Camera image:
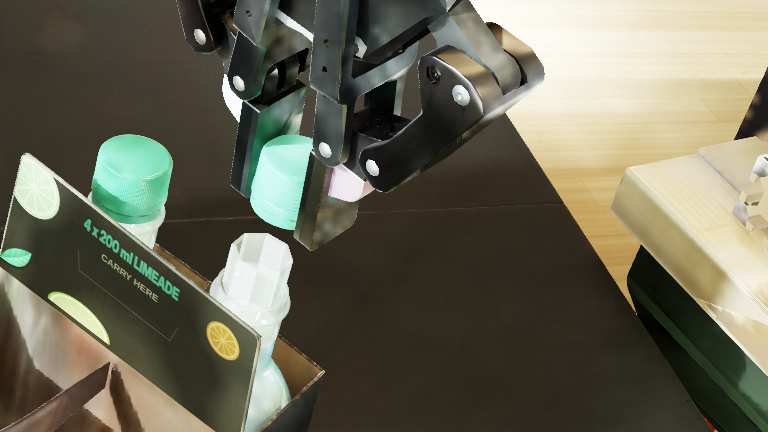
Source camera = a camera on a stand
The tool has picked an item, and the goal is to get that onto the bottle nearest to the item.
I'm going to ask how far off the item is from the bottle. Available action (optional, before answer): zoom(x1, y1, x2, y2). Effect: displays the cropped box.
zoom(180, 90, 380, 290)
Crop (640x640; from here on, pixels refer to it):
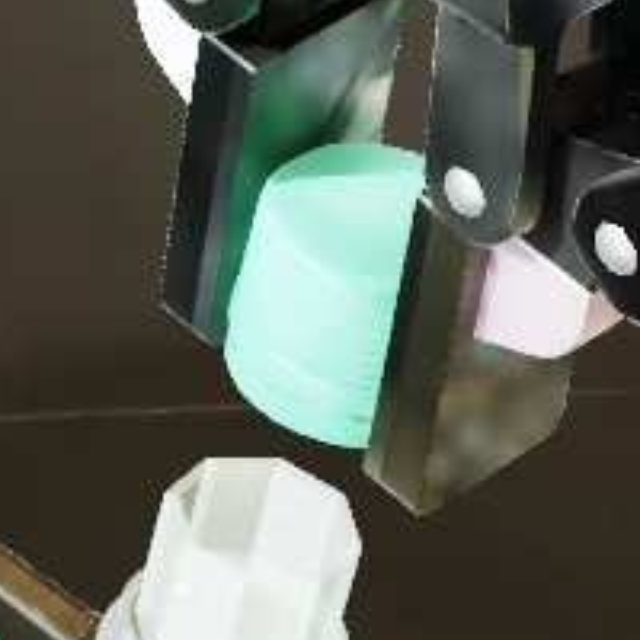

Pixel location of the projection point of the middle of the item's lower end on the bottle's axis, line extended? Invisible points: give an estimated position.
(295, 401)

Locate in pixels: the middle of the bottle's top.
(263, 519)

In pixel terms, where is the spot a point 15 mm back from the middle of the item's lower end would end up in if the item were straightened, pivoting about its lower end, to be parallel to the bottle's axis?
(378, 253)

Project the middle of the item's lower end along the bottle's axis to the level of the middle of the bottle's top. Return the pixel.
(313, 487)

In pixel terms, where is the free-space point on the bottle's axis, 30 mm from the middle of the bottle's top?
(325, 288)

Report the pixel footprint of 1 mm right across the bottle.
10.0

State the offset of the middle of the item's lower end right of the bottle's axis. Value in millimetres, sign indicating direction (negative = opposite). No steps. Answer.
4

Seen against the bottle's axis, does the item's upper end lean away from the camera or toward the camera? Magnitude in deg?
Away, 1°

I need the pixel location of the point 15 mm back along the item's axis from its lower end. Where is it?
(376, 252)

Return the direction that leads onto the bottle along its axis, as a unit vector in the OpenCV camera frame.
[-0.24, 0.76, 0.60]

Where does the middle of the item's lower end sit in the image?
(346, 370)

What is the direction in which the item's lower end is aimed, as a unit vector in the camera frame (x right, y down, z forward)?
[-0.23, 0.77, 0.59]

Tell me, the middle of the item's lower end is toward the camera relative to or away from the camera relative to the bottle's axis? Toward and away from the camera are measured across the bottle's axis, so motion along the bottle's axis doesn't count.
Away

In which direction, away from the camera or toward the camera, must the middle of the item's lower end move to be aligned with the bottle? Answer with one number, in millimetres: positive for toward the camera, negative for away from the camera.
7

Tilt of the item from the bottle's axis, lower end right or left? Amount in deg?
Right, 1°

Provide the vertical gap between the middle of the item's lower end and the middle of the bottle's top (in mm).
16 mm
